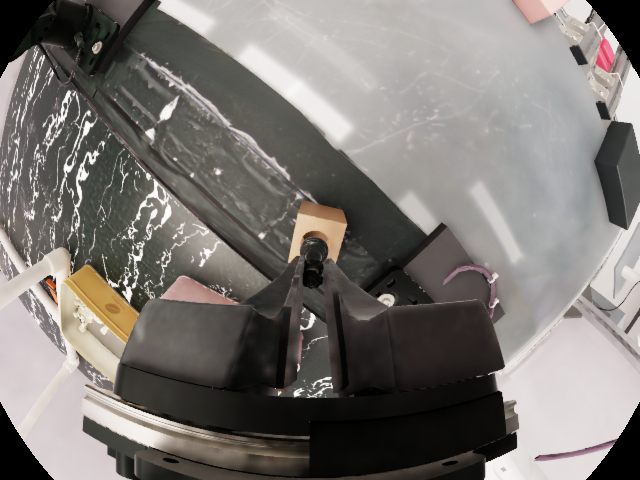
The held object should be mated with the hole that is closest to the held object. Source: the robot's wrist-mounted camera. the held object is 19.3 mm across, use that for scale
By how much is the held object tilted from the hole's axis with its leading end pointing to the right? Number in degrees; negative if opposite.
0

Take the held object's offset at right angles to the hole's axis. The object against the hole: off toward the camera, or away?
toward the camera

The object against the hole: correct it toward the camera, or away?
away

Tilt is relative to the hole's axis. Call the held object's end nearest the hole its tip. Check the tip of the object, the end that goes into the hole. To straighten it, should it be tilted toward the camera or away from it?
Away from it

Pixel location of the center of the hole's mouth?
(314, 244)

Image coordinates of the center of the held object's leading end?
(314, 249)

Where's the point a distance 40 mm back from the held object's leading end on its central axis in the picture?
(311, 283)

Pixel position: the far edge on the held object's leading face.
(313, 261)

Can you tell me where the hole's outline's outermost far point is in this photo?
(313, 257)

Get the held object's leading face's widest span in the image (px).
28 px

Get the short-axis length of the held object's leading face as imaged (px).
25 px

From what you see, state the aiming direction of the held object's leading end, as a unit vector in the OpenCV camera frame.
[0.02, -0.41, 0.91]

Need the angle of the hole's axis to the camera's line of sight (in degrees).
22°

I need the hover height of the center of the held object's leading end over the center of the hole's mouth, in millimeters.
29 mm

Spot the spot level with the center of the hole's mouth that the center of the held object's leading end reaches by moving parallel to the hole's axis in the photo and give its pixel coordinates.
(315, 235)

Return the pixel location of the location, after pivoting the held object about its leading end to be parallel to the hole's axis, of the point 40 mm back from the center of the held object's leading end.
(311, 279)
